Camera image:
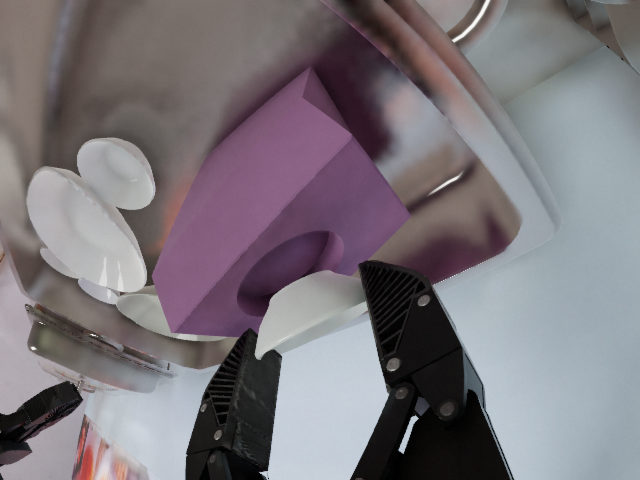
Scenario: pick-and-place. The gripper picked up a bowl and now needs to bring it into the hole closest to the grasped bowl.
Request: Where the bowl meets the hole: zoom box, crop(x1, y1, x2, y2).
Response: crop(180, 190, 400, 410)
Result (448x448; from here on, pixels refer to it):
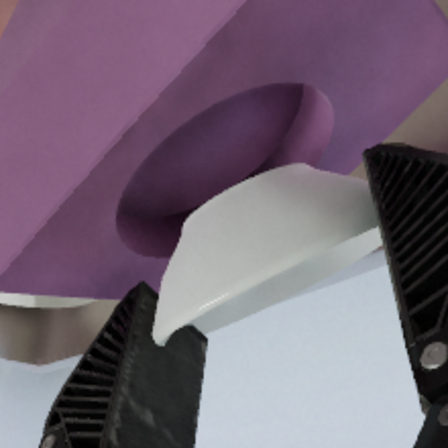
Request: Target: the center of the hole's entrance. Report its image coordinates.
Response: (230, 178)
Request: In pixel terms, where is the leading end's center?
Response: (247, 199)
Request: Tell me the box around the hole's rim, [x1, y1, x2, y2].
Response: [116, 82, 333, 257]
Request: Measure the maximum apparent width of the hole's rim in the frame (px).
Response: 250 px
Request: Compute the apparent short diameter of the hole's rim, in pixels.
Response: 123 px
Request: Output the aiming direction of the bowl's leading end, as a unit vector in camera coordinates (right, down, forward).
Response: [-0.45, -0.83, 0.33]
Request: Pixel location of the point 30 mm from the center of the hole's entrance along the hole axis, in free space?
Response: (296, 271)
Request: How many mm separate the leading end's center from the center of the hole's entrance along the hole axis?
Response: 6 mm
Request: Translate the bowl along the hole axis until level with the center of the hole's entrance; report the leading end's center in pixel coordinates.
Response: (235, 182)
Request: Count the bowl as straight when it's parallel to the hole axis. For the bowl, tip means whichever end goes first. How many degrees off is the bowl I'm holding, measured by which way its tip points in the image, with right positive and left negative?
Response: 8.3°
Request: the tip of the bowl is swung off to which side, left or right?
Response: right
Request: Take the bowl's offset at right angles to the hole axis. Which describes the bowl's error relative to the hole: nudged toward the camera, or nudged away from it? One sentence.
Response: It's nudged away from the camera.
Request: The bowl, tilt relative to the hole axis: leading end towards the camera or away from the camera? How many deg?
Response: towards, 12.9°
